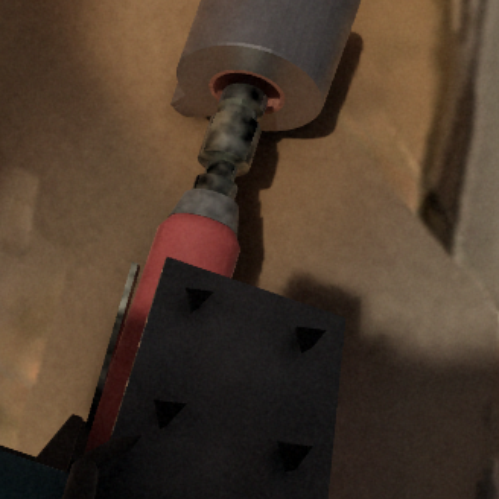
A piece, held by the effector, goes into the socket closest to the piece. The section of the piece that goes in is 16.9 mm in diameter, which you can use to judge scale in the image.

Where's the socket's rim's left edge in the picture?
(213, 84)
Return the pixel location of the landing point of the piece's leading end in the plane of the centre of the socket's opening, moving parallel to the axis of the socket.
(247, 90)
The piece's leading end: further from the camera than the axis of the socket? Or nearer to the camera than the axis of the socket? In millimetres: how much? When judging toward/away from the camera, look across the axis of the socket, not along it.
Nearer, 2.4 mm
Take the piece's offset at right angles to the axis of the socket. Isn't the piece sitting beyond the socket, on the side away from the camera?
No
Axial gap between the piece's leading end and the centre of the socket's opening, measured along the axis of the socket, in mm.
1.8 mm
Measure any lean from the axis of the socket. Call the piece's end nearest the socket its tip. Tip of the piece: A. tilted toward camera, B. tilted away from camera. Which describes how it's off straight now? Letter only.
B
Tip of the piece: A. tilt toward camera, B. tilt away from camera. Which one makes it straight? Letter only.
A
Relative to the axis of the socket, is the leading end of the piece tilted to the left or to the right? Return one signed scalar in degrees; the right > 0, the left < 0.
-1
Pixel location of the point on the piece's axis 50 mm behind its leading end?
(198, 239)
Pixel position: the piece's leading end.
(245, 95)
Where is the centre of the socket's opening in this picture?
(246, 93)
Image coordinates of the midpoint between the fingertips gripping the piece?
(120, 468)
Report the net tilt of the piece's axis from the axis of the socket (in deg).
5 degrees
